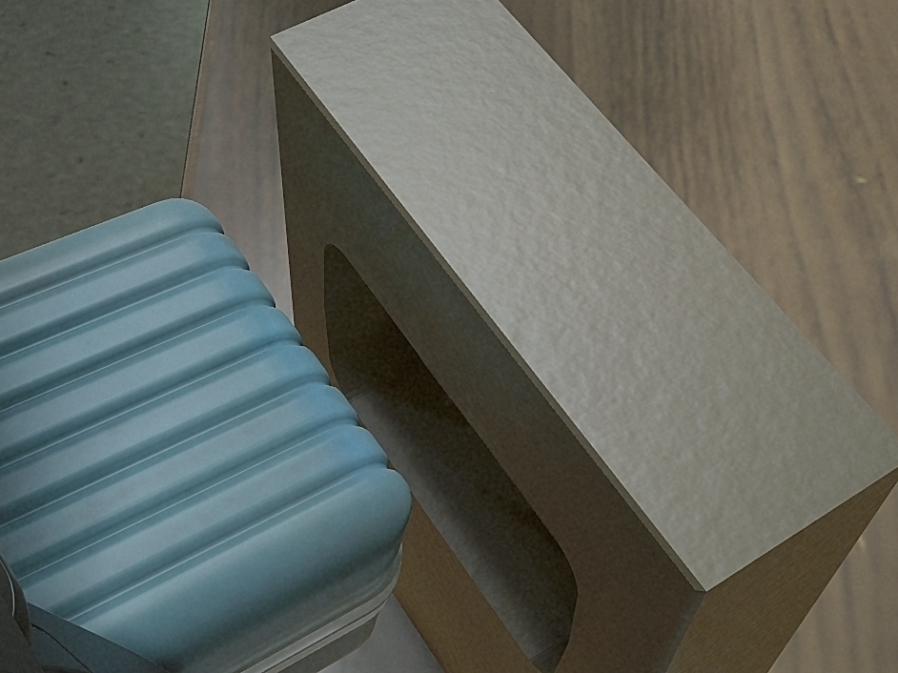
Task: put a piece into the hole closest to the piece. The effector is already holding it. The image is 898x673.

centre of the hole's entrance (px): [437, 461]
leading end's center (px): [303, 404]
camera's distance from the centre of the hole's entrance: 24.9 cm
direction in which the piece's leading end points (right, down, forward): [0.81, -0.37, 0.46]
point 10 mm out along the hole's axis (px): [388, 488]
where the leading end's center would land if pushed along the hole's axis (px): [383, 362]
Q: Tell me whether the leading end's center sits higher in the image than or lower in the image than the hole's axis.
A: higher
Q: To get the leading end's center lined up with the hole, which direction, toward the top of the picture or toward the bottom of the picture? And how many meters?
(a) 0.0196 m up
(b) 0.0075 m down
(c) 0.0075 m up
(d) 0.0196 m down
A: d
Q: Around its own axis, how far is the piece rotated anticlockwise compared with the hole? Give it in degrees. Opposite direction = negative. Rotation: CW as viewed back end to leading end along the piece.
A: -1
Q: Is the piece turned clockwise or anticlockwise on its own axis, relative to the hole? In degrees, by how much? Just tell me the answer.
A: clockwise, 1 degree
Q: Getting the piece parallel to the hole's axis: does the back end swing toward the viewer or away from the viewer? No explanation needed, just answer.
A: away
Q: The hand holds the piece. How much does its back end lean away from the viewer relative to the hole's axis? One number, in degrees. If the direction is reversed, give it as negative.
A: -8
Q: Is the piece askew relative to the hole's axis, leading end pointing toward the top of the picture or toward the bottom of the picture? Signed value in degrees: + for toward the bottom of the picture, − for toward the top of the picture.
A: 2
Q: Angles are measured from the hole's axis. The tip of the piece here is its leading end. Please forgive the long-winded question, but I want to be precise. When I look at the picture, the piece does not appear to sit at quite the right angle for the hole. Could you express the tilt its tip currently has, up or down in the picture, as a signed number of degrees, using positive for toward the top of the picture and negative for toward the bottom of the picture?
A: -2°
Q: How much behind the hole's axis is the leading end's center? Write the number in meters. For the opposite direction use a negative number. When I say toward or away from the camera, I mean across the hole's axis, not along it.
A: 0.0006
